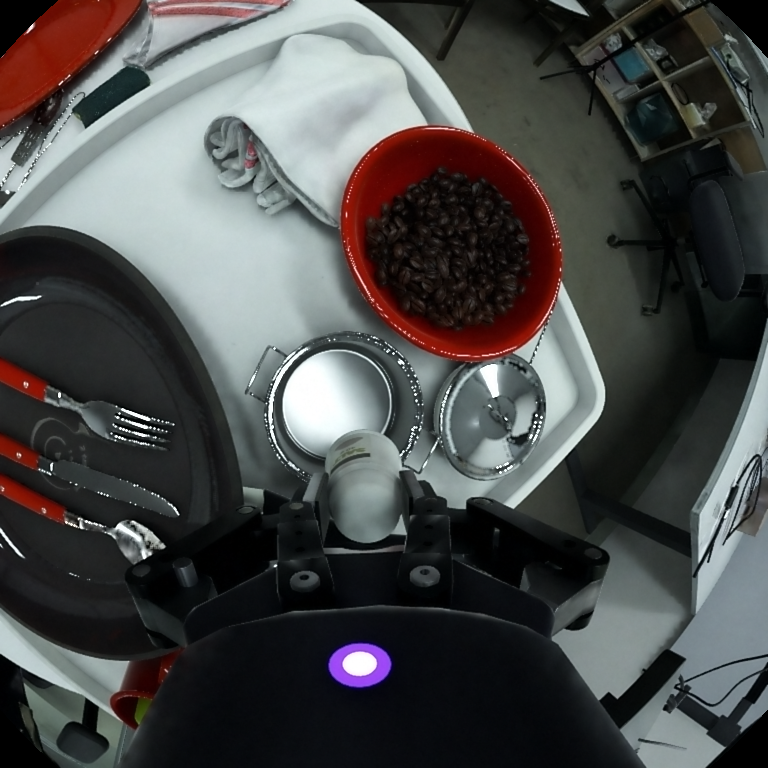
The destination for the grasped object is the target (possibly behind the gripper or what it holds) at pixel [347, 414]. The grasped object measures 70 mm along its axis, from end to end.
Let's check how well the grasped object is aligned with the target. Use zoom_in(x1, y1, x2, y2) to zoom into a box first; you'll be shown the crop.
zoom_in(150, 260, 560, 670)
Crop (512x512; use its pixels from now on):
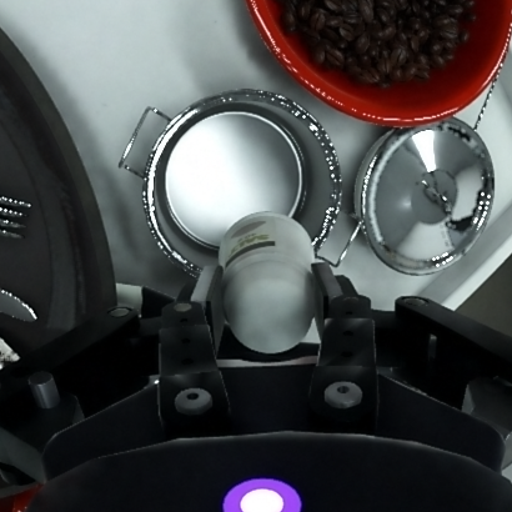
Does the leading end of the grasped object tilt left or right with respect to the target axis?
Right
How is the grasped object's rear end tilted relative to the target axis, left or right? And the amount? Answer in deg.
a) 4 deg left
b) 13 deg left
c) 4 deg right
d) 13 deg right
b
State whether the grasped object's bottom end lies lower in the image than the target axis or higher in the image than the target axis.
Lower
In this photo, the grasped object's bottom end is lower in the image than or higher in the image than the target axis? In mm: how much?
30.9 mm lower
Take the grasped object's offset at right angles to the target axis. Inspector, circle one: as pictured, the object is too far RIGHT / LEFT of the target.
Right
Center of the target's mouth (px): (246, 193)
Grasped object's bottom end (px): (266, 257)
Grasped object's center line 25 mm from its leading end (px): (267, 275)
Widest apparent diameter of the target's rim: 196 px
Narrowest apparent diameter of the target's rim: 189 px
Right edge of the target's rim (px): (339, 187)
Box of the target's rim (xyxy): [146, 92, 339, 285]
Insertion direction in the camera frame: [-0.29, -0.10, 0.95]
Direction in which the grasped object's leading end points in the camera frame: [-0.08, -0.09, 0.99]
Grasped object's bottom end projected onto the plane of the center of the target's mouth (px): (263, 252)
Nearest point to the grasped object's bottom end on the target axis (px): (249, 195)
